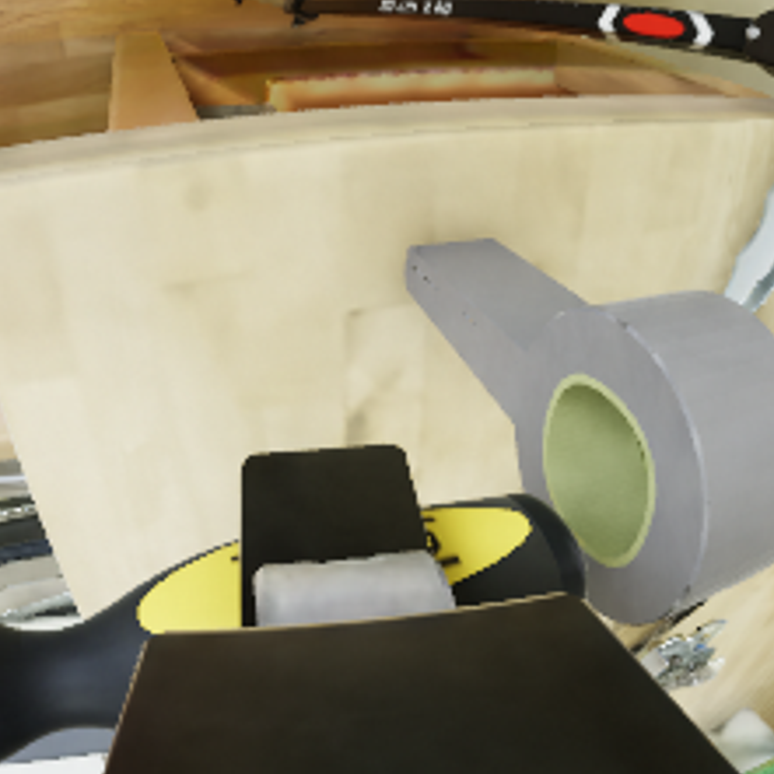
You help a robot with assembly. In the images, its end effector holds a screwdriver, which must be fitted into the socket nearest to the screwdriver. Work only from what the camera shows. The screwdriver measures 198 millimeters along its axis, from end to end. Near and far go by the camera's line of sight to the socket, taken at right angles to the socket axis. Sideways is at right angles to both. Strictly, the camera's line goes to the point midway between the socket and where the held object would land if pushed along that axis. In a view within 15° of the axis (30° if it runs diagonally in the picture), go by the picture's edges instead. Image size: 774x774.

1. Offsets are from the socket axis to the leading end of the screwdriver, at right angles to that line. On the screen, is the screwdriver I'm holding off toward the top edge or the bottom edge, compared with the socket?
bottom
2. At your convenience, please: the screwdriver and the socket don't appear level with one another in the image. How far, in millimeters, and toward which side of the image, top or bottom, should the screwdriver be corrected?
Toward the top, 12.1 mm
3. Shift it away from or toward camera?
Away
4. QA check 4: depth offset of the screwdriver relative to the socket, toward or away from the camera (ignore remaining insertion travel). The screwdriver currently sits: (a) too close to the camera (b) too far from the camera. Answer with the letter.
a
